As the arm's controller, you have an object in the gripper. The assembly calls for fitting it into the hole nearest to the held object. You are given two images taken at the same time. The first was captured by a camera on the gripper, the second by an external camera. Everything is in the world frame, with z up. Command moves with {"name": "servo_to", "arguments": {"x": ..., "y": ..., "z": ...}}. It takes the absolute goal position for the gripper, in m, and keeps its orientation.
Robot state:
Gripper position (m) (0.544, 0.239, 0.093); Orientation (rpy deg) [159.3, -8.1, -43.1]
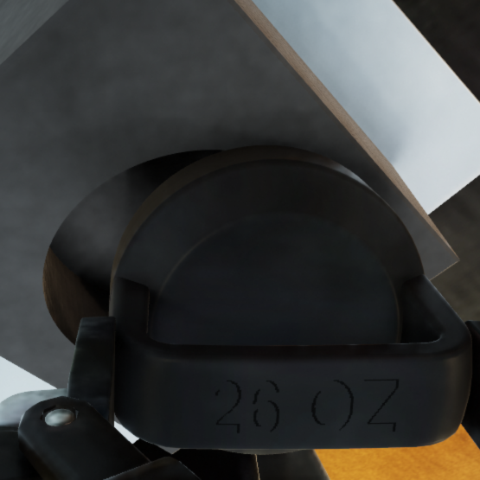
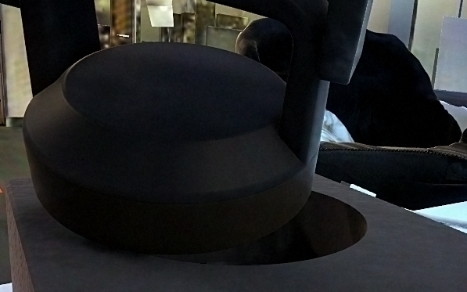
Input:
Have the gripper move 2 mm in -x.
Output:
{"name": "servo_to", "arguments": {"x": 0.542, "y": 0.239, "z": 0.093}}
